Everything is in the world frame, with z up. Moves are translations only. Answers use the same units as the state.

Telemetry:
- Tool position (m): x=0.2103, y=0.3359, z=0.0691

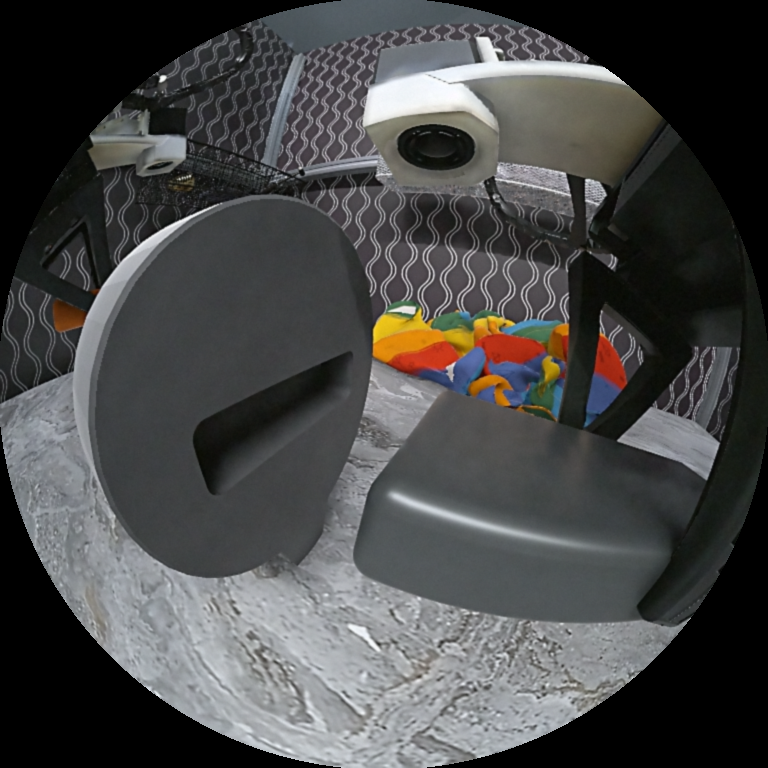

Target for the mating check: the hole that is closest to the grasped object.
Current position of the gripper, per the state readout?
x=0.2103, y=0.3359, z=0.0691
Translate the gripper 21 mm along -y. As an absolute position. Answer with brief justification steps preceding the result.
Now at x=0.2103, y=0.3359, z=0.0691
Move by x=0.0000, y=-0.0210, z=0.0000
x: 0.2103 + 0.0000 = 0.2103
y: 0.3359 - 0.0210 = 0.3149
z: 0.0691 + 0.0000 = 0.0691
So: x=0.2103, y=0.3149, z=0.0691
